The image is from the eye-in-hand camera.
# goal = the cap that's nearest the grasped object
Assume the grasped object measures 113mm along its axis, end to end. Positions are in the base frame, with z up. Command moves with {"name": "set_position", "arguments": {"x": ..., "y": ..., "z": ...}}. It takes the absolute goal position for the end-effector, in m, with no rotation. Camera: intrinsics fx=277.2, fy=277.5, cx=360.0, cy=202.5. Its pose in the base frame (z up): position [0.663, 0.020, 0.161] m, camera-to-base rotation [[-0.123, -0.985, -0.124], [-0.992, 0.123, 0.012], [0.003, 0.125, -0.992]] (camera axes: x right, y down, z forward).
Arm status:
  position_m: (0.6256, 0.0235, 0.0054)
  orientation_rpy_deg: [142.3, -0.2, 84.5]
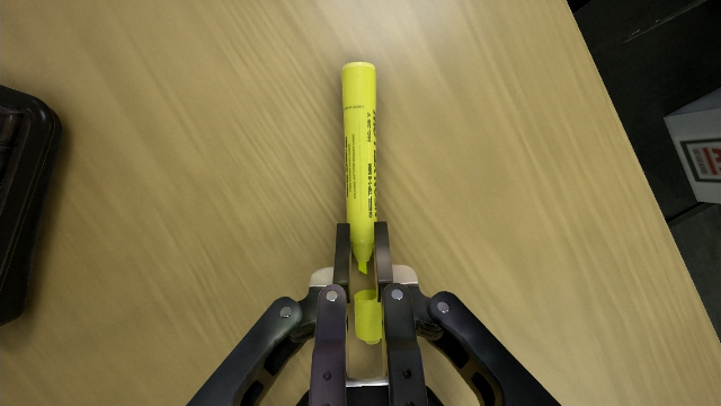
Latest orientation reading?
[142.3, -0.2, 84.5]

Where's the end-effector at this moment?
(0.6256, 0.0235, 0.0054)
